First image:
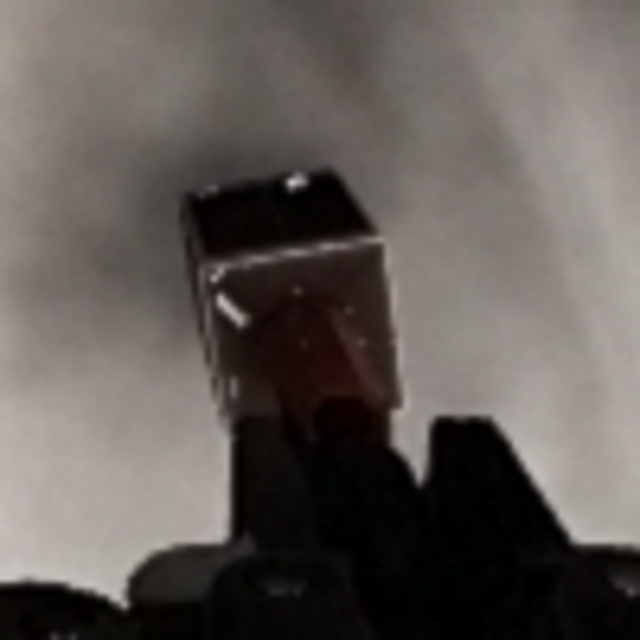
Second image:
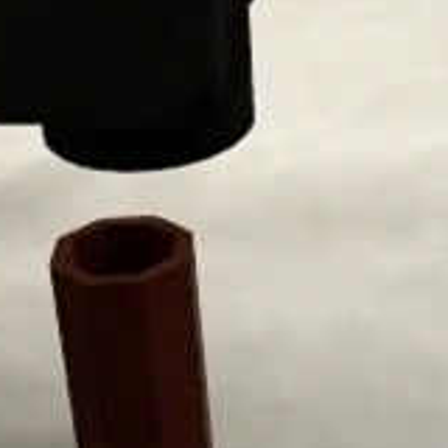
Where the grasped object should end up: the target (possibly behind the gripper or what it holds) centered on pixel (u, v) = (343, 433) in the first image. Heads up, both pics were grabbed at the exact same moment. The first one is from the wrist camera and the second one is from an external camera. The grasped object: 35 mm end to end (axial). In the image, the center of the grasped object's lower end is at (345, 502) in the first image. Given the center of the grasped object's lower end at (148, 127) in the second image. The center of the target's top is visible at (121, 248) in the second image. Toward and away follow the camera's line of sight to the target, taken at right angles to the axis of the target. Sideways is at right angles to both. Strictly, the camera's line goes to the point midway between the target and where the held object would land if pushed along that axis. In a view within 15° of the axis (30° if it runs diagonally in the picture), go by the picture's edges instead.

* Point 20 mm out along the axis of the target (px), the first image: (371, 502)
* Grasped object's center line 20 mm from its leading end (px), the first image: (374, 585)
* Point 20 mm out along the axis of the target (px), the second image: (94, 22)
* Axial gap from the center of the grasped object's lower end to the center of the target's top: 11.6 mm
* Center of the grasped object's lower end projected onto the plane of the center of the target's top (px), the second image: (162, 256)
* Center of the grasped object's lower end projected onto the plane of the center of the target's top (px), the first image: (331, 462)

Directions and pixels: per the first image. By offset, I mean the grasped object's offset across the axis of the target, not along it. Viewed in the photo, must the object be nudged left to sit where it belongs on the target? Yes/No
No

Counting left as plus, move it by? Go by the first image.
-2.6 mm

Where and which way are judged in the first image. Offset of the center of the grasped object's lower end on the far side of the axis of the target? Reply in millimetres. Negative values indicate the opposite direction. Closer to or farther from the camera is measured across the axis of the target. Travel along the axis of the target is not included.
2.9

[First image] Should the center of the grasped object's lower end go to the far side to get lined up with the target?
No

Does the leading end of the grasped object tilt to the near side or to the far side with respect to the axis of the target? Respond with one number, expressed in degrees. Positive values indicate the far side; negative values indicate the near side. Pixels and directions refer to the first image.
-0.7

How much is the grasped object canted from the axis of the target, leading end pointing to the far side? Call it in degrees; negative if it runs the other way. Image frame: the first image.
-0.7
